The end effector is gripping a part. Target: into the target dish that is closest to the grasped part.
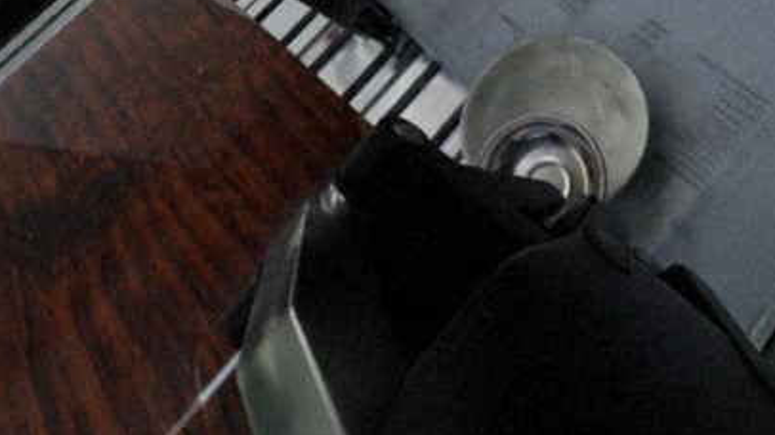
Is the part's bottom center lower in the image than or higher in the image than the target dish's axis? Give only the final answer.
Lower

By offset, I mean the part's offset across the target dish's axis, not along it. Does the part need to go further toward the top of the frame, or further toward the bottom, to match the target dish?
Further toward the top

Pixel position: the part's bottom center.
(546, 185)

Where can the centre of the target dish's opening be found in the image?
(550, 119)

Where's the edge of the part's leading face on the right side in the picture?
(594, 184)

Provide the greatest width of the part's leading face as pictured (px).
100 px

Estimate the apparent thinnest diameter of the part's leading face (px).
91 px

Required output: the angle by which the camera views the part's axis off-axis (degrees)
22 deg

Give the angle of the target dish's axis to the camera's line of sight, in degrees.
21 deg

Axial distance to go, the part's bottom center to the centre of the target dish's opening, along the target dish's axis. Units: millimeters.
Can't tell exactly at this size: probably 0 to 8 mm. A closer look would help.

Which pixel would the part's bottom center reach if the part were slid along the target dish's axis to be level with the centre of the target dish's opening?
(549, 186)

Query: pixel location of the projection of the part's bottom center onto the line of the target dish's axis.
(548, 117)
